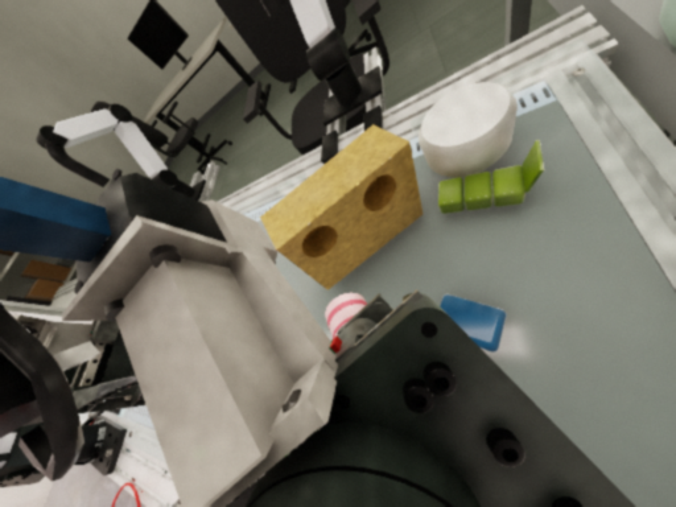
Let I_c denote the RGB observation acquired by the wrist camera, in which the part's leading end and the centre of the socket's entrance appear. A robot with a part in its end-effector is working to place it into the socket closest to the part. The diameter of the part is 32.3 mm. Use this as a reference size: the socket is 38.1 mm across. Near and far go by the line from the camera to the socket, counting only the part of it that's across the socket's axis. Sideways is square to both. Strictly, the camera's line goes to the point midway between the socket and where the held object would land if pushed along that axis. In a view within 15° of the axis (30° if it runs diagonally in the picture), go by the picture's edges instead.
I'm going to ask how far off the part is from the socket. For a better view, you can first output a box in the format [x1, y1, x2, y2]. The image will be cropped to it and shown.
[210, 170, 370, 330]
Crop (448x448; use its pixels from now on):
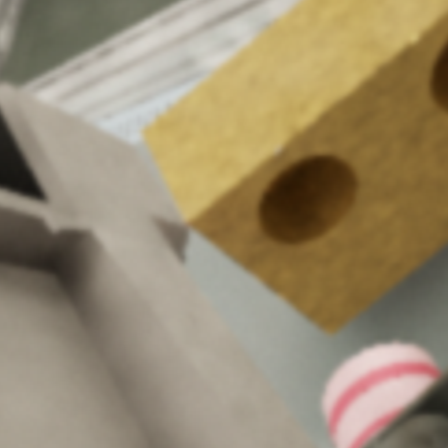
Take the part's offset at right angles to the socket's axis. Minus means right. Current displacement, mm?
14 mm
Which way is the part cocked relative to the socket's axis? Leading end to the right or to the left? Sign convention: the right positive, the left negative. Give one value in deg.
+5
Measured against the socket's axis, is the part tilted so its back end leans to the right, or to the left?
left
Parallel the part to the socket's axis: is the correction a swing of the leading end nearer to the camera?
yes
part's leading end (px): (378, 384)
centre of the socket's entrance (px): (309, 201)
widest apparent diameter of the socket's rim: 110 px
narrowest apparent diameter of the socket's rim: 76 px
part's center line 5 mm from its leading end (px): (384, 398)
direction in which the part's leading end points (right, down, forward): [-0.31, -0.52, 0.79]
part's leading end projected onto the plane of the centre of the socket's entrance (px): (269, 215)
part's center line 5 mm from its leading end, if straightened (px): (387, 399)
